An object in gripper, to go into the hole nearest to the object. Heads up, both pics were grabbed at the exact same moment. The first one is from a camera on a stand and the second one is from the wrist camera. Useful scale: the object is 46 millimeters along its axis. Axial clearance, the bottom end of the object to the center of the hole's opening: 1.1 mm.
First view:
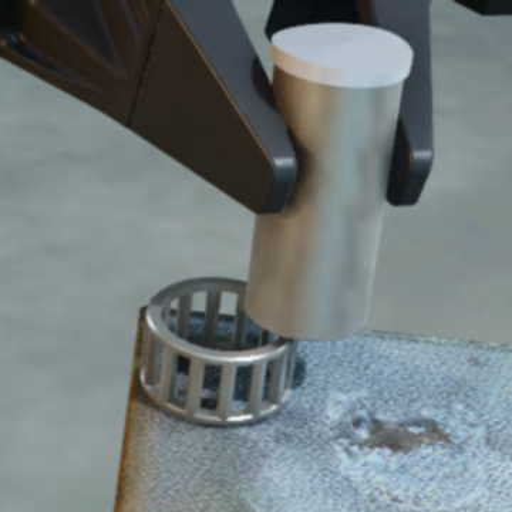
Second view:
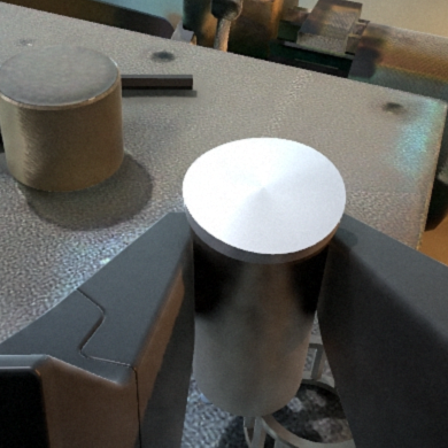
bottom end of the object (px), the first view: (305, 315)
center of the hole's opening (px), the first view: (223, 316)
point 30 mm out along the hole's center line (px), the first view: (242, 151)
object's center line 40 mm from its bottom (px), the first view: (337, 80)
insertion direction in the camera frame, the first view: [-0.08, 0.82, 0.57]
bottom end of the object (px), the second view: (247, 366)
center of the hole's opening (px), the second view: (318, 389)
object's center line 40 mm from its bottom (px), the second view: (260, 217)
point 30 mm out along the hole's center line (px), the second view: (348, 273)
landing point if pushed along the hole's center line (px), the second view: (246, 369)
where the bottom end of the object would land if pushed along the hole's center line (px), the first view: (304, 321)
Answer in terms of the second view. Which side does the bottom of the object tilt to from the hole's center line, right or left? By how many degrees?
right, 1°
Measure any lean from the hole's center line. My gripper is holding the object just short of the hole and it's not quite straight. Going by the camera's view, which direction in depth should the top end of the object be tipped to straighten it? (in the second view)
Away from the camera
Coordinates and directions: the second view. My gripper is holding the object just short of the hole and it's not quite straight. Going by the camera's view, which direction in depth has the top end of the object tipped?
Toward the camera
